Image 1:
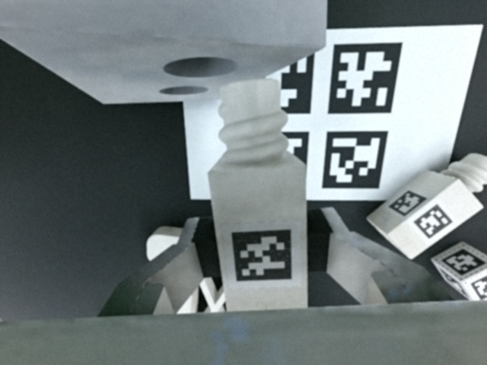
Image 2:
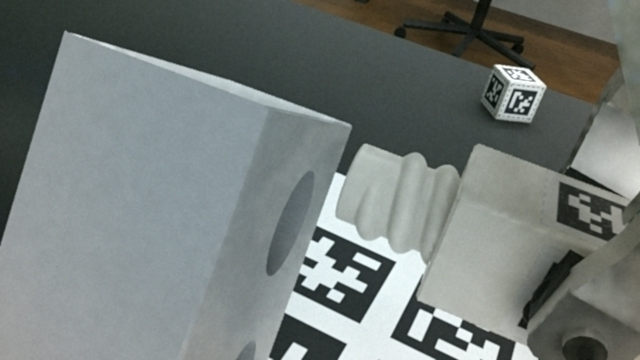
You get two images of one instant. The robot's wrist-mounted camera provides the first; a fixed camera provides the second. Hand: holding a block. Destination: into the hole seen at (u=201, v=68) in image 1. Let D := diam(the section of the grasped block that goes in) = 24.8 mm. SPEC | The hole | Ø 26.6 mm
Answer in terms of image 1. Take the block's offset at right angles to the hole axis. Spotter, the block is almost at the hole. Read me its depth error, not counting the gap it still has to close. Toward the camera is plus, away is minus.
+8 mm
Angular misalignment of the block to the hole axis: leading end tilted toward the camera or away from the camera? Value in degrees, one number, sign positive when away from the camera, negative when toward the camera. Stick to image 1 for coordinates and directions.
-1.0
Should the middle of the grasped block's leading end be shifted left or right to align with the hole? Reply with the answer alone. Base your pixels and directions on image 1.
left
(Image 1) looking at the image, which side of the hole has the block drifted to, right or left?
right
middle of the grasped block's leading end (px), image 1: (249, 84)
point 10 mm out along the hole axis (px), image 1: (205, 98)
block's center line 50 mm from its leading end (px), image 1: (259, 220)
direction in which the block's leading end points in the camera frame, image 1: [-0.09, -0.96, -0.27]
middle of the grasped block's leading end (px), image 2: (349, 180)
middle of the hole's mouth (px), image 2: (291, 223)
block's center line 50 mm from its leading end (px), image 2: (546, 258)
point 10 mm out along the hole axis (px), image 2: (330, 239)
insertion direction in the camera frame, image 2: [-0.91, -0.35, 0.19]
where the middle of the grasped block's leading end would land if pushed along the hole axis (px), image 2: (321, 169)
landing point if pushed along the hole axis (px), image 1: (247, 58)
